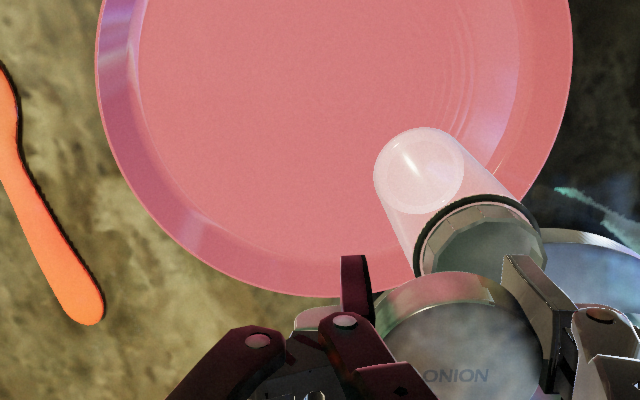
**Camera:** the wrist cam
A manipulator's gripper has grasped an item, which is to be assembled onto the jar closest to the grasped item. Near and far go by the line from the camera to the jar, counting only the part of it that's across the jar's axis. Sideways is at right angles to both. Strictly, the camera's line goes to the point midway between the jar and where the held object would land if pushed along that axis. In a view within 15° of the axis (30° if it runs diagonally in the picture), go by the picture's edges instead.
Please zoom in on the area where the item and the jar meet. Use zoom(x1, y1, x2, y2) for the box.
zoom(250, 10, 640, 400)
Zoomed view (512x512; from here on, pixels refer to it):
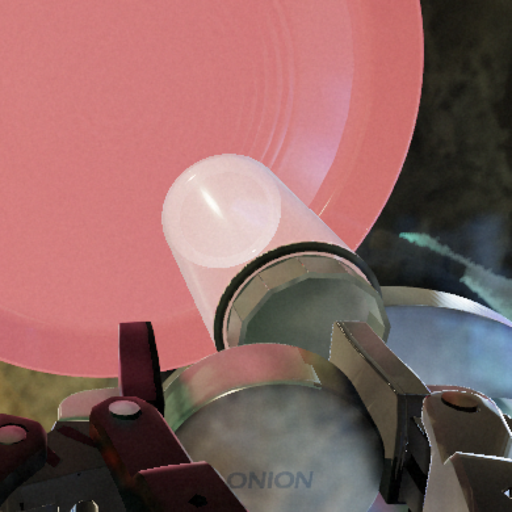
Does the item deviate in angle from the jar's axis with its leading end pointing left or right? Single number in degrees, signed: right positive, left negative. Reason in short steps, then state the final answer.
Leading end at (255, 434)
10 mm back along its center line: (265, 468)
If it were straight, that would be at (270, 467)
The difference has a component of 4.2 px left
At about 5.29 px/mm, that's 4.2 / 5.29 = 0.8 mm
Its tail end leans asin(0.8 / 10) = 5° that way, so its leading end points right
Answer: +5
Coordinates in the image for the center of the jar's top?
(313, 342)
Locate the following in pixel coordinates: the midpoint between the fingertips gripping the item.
(234, 361)
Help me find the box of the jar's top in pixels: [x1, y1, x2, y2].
[236, 272, 389, 407]
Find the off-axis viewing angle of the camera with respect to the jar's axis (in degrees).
37
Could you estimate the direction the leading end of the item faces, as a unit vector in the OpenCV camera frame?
[-0.01, -0.41, 0.91]
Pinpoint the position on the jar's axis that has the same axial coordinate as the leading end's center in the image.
(365, 416)
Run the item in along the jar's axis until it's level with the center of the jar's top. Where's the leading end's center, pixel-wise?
(219, 358)
